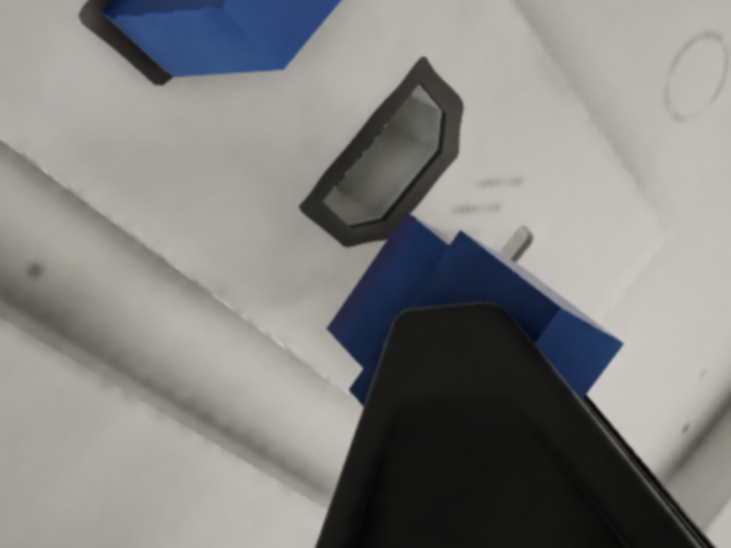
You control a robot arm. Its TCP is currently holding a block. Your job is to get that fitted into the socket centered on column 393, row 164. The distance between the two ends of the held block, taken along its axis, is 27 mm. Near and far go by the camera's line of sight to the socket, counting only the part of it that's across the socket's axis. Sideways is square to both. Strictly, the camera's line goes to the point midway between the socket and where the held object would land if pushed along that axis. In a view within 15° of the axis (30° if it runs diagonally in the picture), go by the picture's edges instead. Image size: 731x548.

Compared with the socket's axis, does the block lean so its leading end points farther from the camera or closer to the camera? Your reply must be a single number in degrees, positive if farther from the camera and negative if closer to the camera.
+1

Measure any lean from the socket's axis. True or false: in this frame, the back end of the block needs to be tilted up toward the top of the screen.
True

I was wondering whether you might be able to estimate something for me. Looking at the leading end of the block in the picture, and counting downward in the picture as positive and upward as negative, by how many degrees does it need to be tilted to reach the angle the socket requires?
+4°

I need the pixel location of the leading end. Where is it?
(387, 281)

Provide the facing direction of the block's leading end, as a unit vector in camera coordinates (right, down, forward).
[-0.46, -0.46, 0.75]

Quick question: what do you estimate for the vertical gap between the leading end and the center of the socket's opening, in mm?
8.7

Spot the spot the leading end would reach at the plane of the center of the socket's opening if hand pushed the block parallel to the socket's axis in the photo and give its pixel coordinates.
(347, 252)

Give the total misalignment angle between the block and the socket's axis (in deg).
5
